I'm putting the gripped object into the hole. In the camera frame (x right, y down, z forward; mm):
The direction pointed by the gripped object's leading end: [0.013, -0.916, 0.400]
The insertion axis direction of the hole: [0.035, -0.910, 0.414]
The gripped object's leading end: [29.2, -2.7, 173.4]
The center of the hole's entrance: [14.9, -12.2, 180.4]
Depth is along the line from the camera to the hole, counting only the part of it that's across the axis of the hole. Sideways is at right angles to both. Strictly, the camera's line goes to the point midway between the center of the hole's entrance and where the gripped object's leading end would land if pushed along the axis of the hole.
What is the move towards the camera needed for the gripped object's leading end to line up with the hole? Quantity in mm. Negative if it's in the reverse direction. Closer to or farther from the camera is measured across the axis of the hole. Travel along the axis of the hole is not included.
-0.6

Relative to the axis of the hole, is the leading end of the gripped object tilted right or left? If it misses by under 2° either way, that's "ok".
ok

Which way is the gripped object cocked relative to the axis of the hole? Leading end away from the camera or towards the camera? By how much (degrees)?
Towards, 1°

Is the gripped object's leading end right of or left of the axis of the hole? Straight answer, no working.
Right
